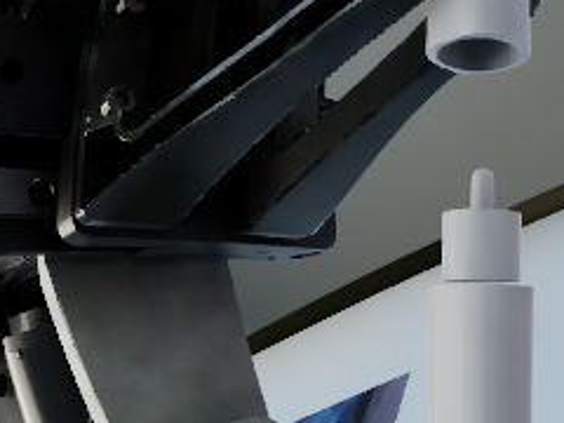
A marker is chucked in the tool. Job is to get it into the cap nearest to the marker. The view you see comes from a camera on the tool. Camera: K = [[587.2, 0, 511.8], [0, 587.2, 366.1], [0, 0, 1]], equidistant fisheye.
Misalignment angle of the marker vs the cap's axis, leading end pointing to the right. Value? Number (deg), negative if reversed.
+1.1
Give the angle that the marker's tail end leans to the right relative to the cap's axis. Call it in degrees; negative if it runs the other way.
-1.1
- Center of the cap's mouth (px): (478, 55)
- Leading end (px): (482, 168)
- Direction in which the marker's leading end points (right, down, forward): [0.01, -0.99, -0.10]
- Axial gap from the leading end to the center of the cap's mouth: 15 mm
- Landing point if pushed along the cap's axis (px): (482, 62)
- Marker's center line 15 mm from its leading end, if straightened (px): (483, 280)
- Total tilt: 1.1°
